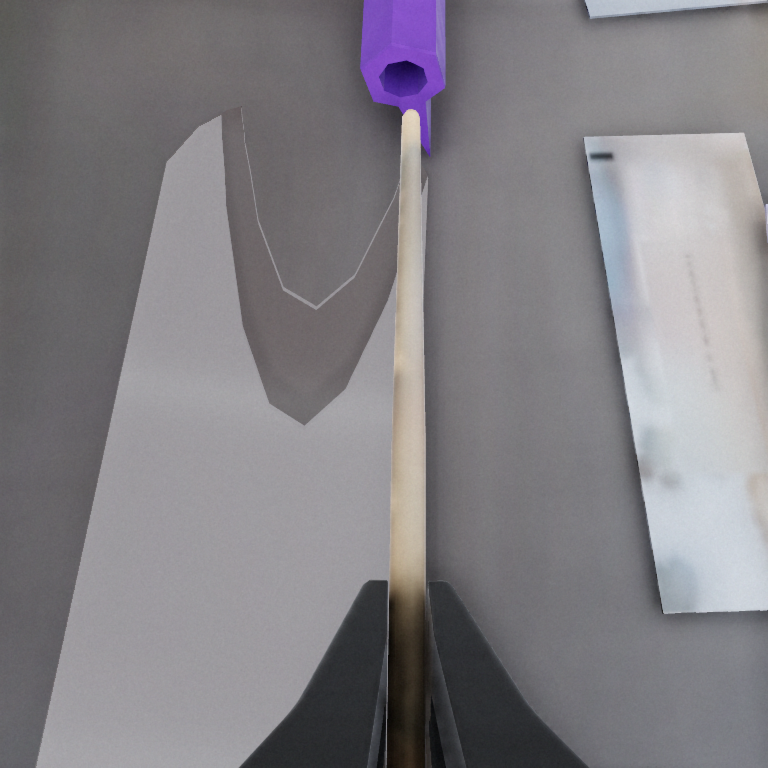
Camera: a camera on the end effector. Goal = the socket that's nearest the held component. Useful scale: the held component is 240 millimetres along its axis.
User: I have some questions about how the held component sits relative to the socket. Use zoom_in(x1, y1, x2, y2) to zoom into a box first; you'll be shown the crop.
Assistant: zoom_in(290, 0, 550, 260)
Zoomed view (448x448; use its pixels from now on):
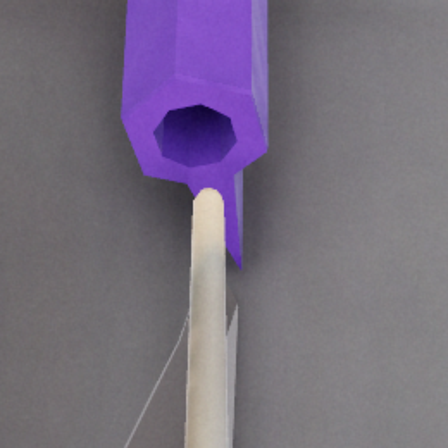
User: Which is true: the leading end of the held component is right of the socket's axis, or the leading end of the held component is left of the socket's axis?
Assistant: right
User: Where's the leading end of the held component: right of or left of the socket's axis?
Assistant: right
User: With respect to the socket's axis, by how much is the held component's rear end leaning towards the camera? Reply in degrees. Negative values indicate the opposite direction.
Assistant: -3
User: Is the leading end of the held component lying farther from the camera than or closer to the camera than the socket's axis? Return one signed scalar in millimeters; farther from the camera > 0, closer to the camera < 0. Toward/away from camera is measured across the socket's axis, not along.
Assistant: +2
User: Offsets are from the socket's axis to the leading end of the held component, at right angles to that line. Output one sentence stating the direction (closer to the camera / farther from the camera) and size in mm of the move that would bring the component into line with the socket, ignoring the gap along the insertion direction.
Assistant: Move it 2 mm closer to the camera.
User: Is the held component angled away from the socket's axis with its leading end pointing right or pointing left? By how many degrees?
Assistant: 1 deg left
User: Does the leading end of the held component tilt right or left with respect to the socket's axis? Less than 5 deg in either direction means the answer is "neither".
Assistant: neither
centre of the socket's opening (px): [195, 136]
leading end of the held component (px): [208, 194]
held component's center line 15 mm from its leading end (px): [207, 316]
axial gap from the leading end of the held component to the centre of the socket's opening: 6 mm
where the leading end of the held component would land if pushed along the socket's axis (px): [209, 151]
